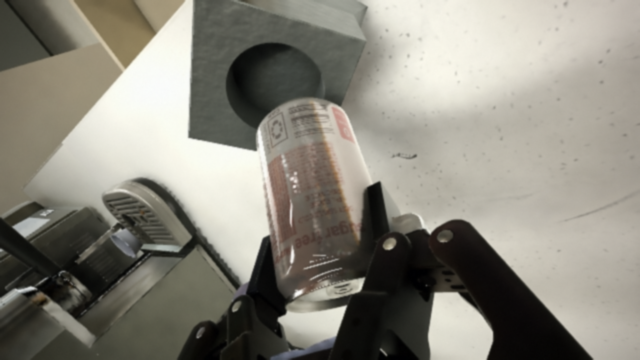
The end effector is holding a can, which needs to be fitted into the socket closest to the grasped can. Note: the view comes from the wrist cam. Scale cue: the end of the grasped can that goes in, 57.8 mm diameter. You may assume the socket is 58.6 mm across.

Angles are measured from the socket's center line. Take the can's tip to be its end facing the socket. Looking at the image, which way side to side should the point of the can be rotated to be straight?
Right
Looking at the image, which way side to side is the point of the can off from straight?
Left
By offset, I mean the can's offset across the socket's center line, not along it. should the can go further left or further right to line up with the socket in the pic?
further left
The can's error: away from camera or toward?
Away from the camera.
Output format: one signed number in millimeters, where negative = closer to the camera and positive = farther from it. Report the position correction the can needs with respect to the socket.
-17.3
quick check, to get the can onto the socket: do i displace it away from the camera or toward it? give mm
toward the camera, 17.3 mm
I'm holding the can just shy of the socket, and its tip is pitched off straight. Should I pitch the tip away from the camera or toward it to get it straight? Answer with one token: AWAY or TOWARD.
AWAY
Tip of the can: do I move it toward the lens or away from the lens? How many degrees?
Away from the lens, 13.9°
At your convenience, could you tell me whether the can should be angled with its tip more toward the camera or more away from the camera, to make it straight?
Away
